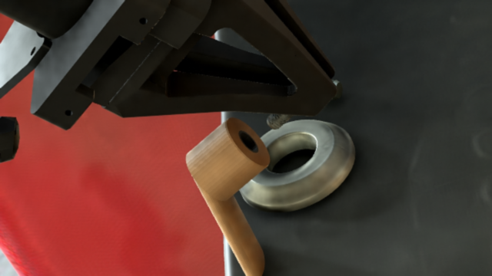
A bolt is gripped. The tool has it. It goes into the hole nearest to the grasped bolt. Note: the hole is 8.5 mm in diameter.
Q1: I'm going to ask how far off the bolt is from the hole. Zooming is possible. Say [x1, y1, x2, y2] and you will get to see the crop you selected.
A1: [230, 80, 330, 180]
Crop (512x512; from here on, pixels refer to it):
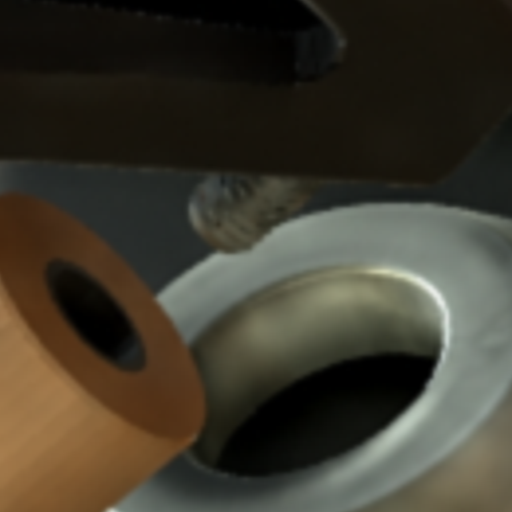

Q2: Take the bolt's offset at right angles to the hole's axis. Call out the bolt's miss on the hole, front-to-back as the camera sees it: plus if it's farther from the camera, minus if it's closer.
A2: +8 mm

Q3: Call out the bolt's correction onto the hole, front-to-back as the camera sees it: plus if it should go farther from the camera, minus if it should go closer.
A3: -8 mm

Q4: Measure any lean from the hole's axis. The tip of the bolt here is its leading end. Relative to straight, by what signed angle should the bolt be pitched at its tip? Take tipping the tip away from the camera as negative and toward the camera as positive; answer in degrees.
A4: +5°

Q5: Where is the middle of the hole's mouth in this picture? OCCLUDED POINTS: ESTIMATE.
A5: (95, 315)

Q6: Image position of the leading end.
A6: (213, 227)

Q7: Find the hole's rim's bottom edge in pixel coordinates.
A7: (134, 361)

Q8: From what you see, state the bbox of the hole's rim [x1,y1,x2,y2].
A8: [53, 268, 138, 363]

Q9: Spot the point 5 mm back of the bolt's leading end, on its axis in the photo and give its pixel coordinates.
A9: (260, 187)

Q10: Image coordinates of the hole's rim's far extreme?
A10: (113, 301)

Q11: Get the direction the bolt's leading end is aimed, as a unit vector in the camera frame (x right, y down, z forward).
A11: [-0.67, 0.59, 0.46]

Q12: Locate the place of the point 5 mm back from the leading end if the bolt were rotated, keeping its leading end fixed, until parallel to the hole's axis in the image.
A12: (262, 186)
